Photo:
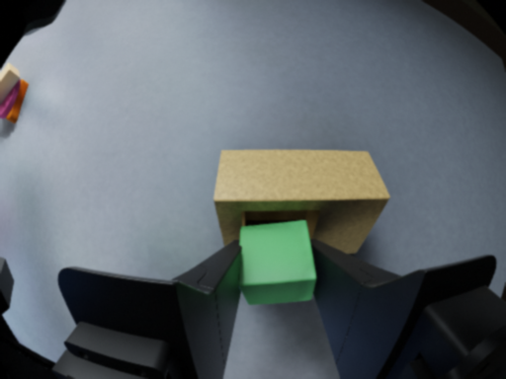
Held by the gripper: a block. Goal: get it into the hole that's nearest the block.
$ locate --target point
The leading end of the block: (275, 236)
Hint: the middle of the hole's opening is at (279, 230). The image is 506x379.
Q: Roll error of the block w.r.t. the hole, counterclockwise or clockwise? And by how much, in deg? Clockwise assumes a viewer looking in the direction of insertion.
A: counterclockwise, 7 deg
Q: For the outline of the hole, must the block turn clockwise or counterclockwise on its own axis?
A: clockwise
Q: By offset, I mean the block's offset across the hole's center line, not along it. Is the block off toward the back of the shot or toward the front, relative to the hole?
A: Toward the back
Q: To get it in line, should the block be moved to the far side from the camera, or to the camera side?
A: To the camera side, 2 mm.
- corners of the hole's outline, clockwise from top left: (240, 211), (321, 209), (309, 246), (244, 247)
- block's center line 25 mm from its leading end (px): (278, 285)
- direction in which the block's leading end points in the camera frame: [-0.01, -0.71, 0.70]
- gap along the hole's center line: 0.2 cm
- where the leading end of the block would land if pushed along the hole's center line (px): (275, 233)
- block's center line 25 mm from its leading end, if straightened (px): (277, 285)
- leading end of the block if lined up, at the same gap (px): (279, 234)
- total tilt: 2 deg
